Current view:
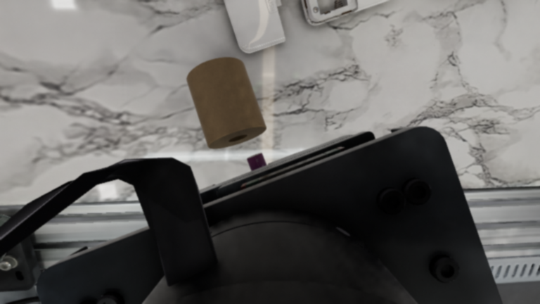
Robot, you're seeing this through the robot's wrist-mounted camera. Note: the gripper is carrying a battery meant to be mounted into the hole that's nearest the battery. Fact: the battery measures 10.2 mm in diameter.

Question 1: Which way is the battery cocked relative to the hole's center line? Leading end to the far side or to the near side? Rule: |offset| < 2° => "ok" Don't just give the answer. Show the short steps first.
If it were straight, the battery would be seen about 83° from end-on
It's seen about 94° from end-on
Its back end leans 94 - 83 = 11° to the far side, so its leading end points to the near side
So: Near side
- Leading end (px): (254, 154)
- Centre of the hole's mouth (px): (238, 138)
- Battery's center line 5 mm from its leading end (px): (257, 162)
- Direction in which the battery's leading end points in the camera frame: [-0.36, -0.93, -0.08]
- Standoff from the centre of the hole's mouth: 13.3 mm
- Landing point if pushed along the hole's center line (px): (247, 134)
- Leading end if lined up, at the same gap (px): (244, 158)
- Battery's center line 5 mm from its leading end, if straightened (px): (256, 162)
